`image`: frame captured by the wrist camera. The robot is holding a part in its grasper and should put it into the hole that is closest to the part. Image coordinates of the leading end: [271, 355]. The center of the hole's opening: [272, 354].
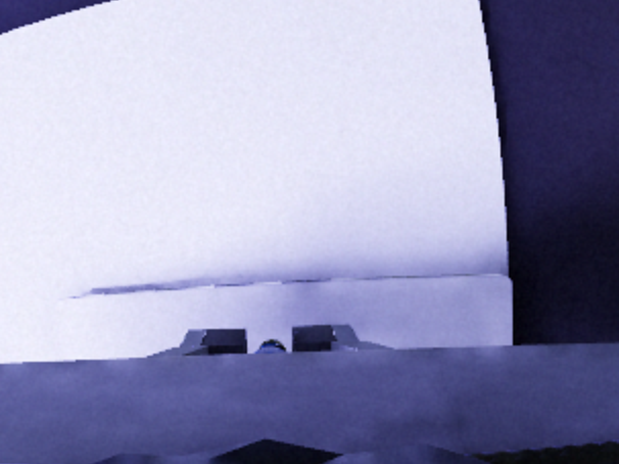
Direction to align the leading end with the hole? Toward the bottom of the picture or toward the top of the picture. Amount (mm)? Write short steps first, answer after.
Leading end at [271, 355], hole at [272, 354]
Gap along the axis ≈ 12.0 mm
Pushed straight in, it lands at [277, 348]
Its miss has a component of 5.2 px toward the top of the picture
Scale that way ≈ 3.21 px/mm
Offset = 5.2 / 3.21 = 1.6 mm
Answer: 1.6 mm down
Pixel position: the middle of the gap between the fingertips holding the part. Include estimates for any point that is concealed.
[269, 354]
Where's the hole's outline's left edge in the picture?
[258, 353]
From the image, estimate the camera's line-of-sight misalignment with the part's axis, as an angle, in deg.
11
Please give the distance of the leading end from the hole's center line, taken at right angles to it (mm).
2.3
